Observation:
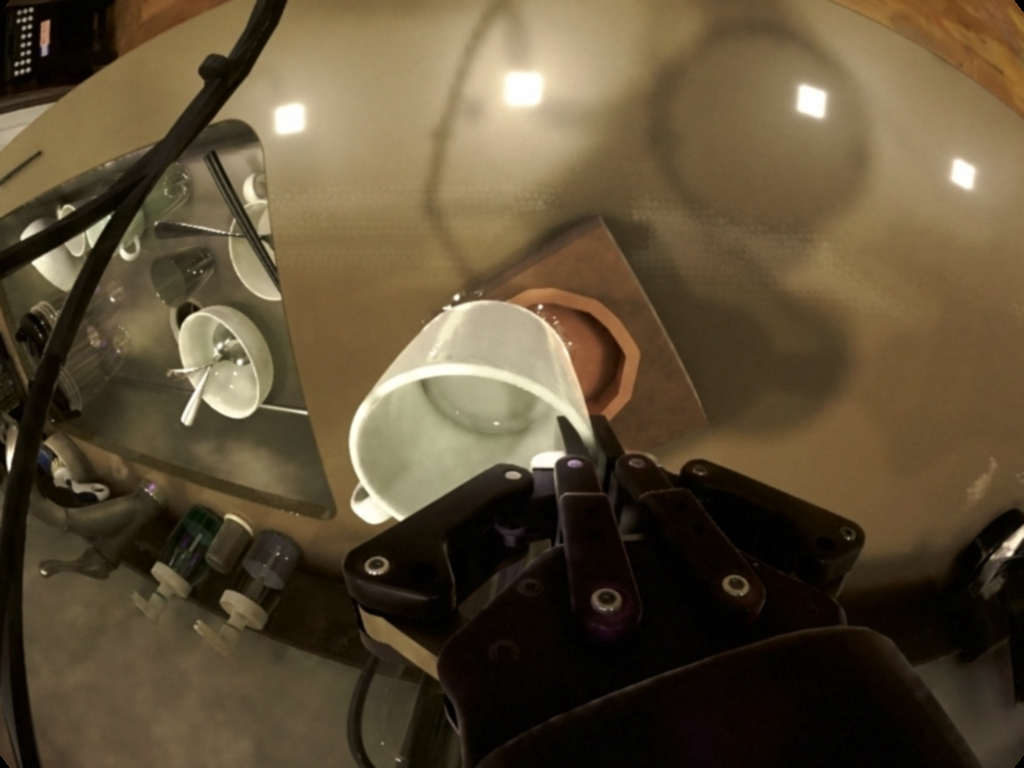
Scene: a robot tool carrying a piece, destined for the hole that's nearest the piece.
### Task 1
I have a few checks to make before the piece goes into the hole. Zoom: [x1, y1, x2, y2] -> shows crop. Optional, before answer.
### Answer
[330, 150, 690, 510]
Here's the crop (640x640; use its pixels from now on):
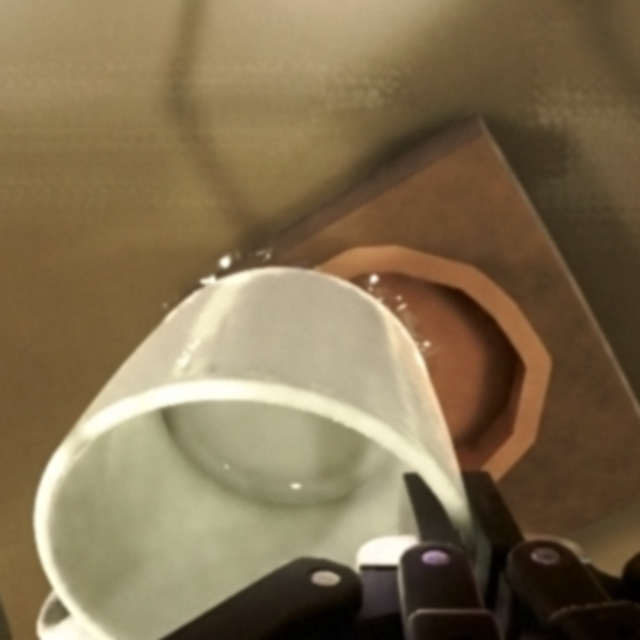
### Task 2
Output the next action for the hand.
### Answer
Tilt the piece's back end 4° left, pivoting on its leading end. Shift the piece 31 mm right and 15 mm away from the camera. Then slide it straight in.
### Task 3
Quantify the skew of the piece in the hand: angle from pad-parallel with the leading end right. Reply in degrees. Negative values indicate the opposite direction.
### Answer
+5
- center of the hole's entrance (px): (396, 393)
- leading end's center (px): (289, 388)
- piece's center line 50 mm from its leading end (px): (265, 511)
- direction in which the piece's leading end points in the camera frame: [0.07, -0.56, 0.83]
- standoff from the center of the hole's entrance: 36 mm
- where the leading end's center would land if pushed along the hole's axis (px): (309, 330)
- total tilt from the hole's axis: 5°
